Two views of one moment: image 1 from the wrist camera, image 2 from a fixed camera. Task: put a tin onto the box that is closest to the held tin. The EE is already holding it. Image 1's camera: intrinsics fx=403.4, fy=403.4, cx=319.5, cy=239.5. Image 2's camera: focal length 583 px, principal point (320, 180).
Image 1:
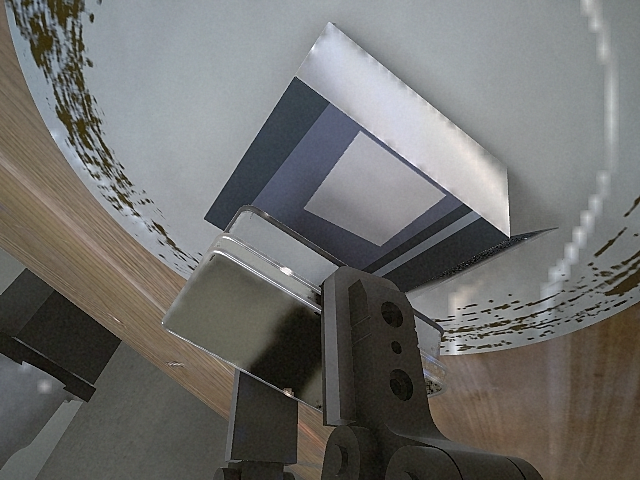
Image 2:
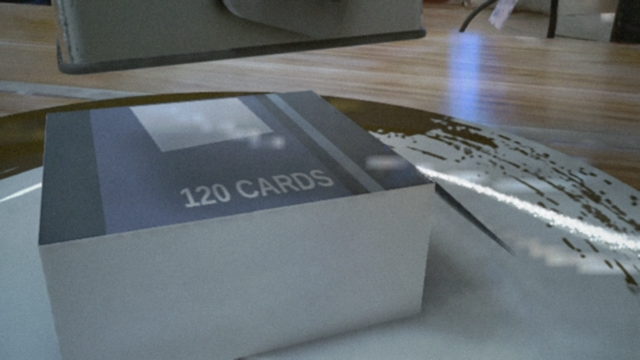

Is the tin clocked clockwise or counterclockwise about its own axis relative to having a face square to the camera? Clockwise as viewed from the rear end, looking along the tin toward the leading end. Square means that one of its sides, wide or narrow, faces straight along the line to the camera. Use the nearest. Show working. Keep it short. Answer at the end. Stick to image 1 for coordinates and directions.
Across its leading end, its midline runs from (214, 245) to (397, 355)
Square to the camera, that would run from (207, 268) to (417, 340)
So it's rolled about 20° clockwise
So: Clockwise
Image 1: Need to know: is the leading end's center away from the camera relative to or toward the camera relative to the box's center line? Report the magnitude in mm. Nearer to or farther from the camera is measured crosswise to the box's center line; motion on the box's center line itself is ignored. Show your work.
Image 1: leading end at (311, 303), box at (339, 228)
Image 2: leading end at (233, 40), box at (219, 142)
Let g be the gap along the axis, d the offset away from image 1's camera, and s the offset to the right in image 1
s ≈ -1.0 mm
In image 1 it looks 26.5 mm out along the axis: 0.75 g + 0.66 d = 26.5
In image 2 it looks 22.8 mm out along the axis: 0.93 g - 0.29 d + 0.2 s = 22.8
Solving: g = 27.5 mm, d = 8.9 mm
So: Away, 8.9 mm
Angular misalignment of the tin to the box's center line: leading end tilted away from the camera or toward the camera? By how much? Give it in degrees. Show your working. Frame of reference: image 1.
Leading end at (311, 303)
20 mm back along its center line: (293, 356)
If it were straight, that would be at (293, 359)
The difference has a component of 2.2 px toward the camera
At about 1.34 px/mm, that's 2.2 / 1.34 = 1.6 mm
Its rear end leans asin(1.6 / 20) = 5° that way, so its leading end points away from the camera
So: Away, 5°
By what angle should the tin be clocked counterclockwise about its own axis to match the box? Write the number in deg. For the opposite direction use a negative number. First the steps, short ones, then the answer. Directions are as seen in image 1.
Across its leading end, its midline runs from (214, 245) to (397, 355)
Matched to the box, that would run from (215, 243) to (395, 356)
So it's rolled about 2° counterclockwise
So: -2
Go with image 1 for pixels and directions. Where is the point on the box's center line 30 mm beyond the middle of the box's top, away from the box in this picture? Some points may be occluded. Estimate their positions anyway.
(316, 297)
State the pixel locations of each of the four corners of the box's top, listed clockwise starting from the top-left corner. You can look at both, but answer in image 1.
(293, 73), (514, 240), (364, 316), (201, 219)
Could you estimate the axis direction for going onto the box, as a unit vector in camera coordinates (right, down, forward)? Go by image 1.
[0.26, -0.73, 0.63]
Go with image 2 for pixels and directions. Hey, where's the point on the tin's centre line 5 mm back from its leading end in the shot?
(231, 17)
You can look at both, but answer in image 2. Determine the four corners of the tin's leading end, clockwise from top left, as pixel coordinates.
(56, 42), (334, 18), (434, 38), (59, 78)
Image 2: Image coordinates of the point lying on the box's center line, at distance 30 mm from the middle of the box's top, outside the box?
(213, 23)
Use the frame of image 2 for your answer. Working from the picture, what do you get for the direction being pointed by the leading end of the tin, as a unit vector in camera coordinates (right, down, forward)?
[0.04, 0.93, 0.37]
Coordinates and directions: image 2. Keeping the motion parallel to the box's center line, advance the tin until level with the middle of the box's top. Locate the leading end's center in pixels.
(237, 153)
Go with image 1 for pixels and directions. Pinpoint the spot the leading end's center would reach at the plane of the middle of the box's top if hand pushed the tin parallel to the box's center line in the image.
(331, 242)
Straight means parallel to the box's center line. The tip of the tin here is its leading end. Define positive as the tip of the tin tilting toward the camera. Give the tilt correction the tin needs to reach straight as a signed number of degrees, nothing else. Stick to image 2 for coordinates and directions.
-4
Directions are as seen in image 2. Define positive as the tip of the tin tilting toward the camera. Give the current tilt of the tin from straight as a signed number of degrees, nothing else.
4
